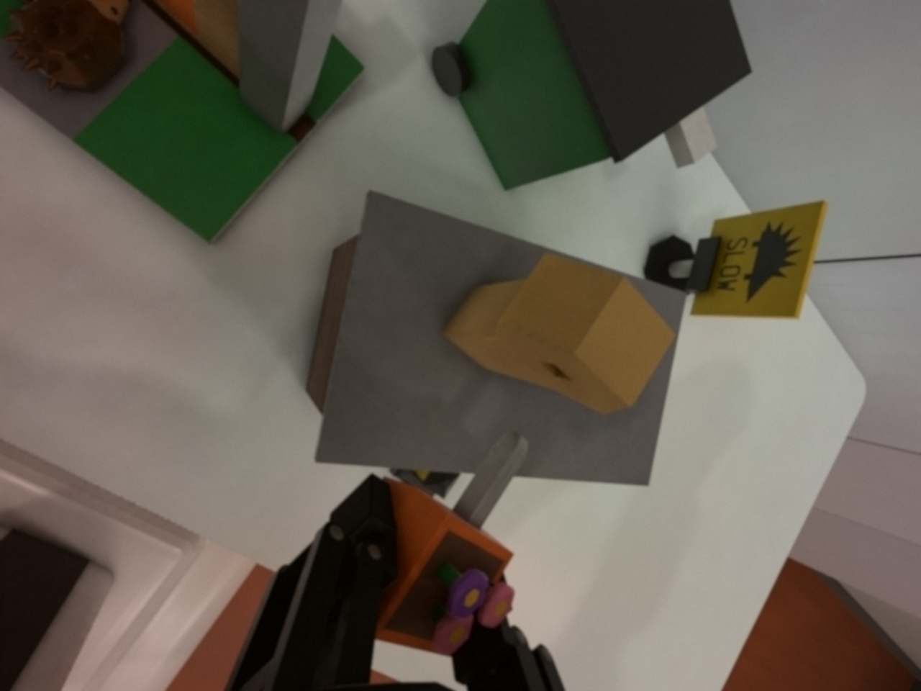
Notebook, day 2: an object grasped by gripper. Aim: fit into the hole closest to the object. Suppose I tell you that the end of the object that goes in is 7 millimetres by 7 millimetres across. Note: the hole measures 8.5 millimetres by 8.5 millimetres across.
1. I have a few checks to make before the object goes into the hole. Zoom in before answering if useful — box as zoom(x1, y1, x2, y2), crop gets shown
zoom(430, 340, 640, 550)
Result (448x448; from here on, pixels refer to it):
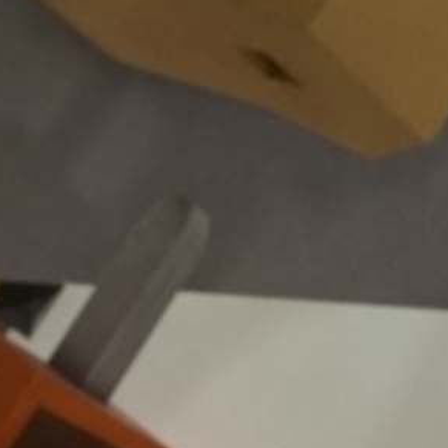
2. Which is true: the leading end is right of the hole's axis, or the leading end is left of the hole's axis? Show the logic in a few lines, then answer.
Leading end at [192, 204], hole at [266, 65]
Gap along the axis ≈ 22.0 mm
Pushed straight in, it lands at [278, 73]
Its miss has a component of 14.0 px right
Scale that way ≈ 7.29 px/mm
Offset = 14.0 / 7.29 = 1.9 mm
Final answer: Right
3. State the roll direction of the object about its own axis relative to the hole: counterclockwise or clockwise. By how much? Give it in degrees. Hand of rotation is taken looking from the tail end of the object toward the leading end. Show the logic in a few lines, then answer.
Across its leading end, its midline runs from [178, 197] to [206, 212]
Matched to the hole, that would run from [181, 200] to [202, 208]
So it's rolled about 19° clockwise
Final answer: Clockwise, 19°
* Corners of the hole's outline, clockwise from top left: [229, 44], [265, 51], [304, 87], [267, 78]
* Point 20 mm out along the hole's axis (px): [188, 184]
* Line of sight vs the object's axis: 82°
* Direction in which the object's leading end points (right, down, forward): [0.57, -0.79, 0.22]
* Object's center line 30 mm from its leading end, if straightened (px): [65, 396]
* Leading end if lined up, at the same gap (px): [180, 196]
